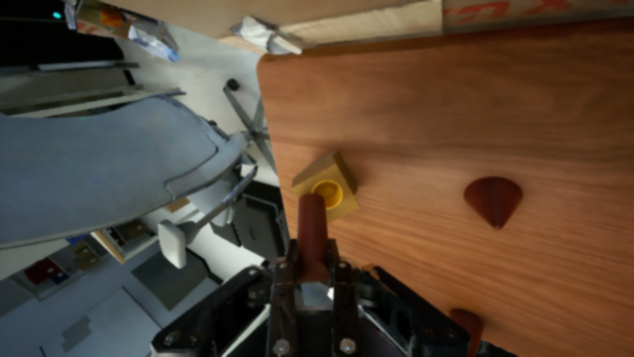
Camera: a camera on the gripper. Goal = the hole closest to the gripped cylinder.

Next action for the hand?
Swing the gripped cylinder's back end 4 degrees to the right and 27 degrees toward the viewer, pivoting on its leading end. Shift the gripped cylinder 16 mm to the right and 2 mm toward the viewer. Then slide it straight in.
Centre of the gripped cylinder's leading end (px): [311, 201]
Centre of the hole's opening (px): [326, 195]
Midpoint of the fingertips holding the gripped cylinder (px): [312, 248]
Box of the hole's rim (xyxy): [312, 181, 340, 207]
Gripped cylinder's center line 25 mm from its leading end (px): [312, 223]
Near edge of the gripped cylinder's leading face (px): [309, 193]
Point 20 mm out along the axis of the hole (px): [328, 203]
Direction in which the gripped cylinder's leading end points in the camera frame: [-0.04, -0.72, 0.70]
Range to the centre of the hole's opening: 21.1 cm
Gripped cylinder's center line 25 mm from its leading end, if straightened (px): [312, 213]
